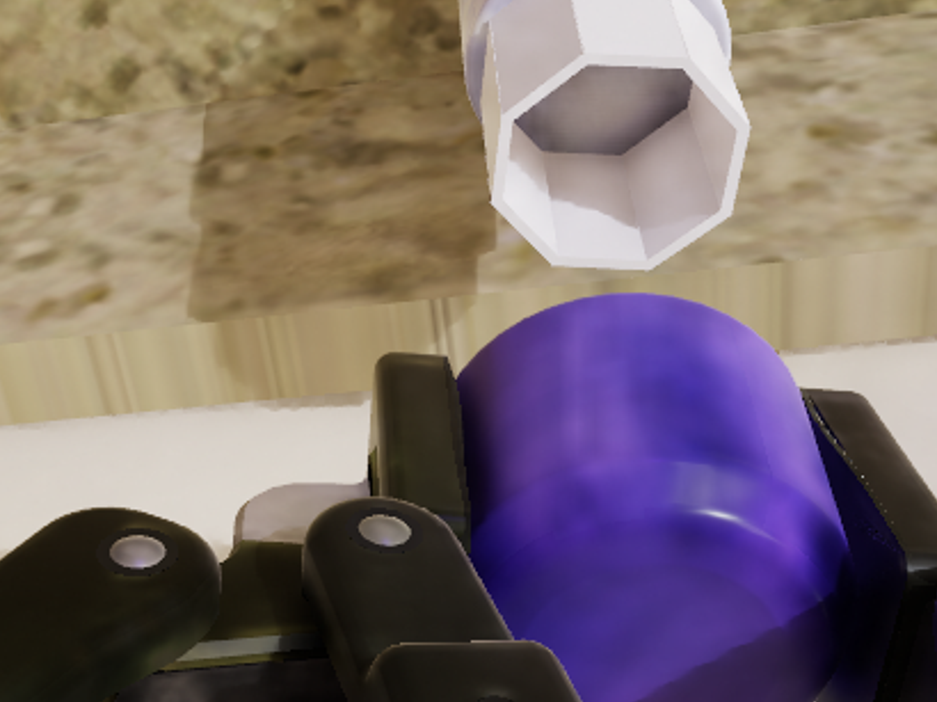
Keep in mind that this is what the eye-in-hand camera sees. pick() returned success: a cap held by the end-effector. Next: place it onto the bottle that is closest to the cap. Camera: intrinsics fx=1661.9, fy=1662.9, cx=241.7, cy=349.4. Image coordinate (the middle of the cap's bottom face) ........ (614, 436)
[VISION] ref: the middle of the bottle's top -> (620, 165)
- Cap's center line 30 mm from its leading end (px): (654, 651)
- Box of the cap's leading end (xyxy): [433, 285, 799, 569]
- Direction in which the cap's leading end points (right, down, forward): [0.07, -0.57, 0.82]
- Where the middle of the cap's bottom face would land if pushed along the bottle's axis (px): (573, 204)
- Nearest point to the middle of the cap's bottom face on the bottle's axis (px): (673, 393)
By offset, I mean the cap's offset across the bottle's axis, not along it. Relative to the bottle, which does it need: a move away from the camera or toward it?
toward
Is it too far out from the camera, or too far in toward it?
Too far out from the camera, 4.0 mm.
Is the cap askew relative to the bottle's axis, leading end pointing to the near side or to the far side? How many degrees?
Far side, 1 degree
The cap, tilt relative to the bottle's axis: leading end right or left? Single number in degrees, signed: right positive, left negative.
0
